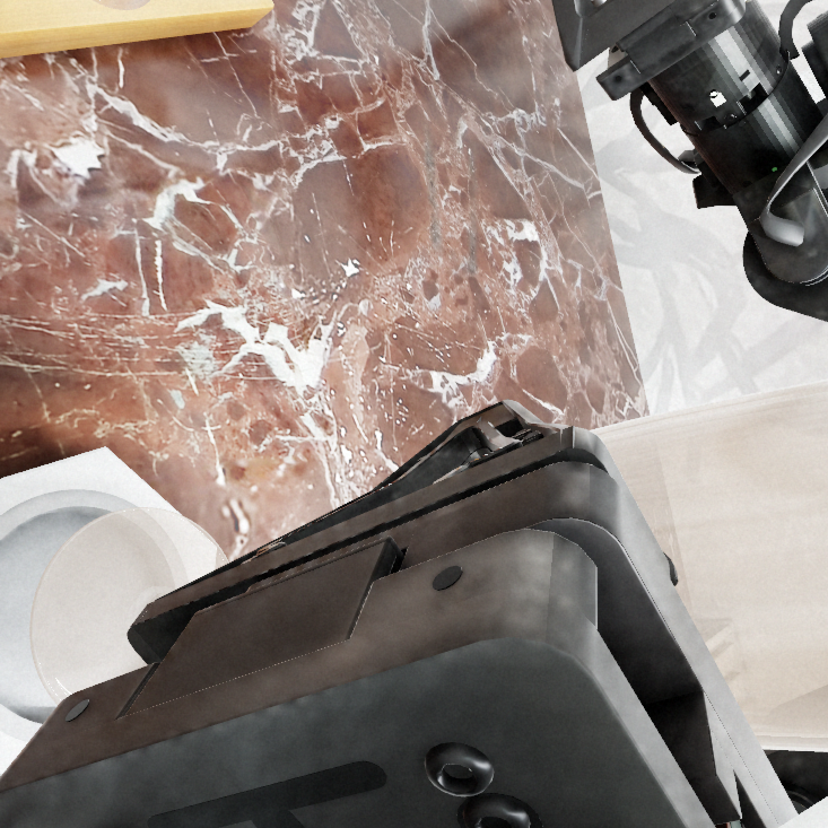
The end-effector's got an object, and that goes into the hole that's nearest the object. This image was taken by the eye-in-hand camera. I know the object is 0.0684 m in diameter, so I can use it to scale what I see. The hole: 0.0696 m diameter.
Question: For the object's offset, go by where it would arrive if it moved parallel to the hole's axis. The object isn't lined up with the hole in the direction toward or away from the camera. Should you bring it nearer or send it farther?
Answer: Nearer
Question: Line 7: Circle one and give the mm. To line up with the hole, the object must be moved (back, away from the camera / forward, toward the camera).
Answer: Forward, toward the camera, 6 mm
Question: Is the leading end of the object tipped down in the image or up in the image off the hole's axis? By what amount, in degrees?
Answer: up, 1°
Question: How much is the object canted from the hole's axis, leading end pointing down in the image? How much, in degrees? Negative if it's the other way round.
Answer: -1
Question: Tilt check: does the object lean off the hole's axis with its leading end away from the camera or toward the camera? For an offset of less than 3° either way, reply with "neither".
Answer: neither
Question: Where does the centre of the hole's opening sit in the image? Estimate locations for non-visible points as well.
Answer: (82, 612)
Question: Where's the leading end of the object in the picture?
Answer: (144, 617)
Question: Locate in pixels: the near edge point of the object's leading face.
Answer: (28, 633)
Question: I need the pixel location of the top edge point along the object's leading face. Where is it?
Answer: (138, 507)
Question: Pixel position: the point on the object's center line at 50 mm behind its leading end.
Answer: (240, 609)
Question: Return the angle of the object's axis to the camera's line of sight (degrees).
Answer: 29°
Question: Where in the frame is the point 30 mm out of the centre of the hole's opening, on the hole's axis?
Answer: (131, 605)
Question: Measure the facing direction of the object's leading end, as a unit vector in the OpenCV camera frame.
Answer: [-0.76, 0.20, 0.62]
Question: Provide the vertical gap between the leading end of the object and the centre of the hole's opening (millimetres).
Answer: 27 mm
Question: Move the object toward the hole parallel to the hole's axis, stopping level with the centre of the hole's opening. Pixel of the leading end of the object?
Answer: (100, 622)
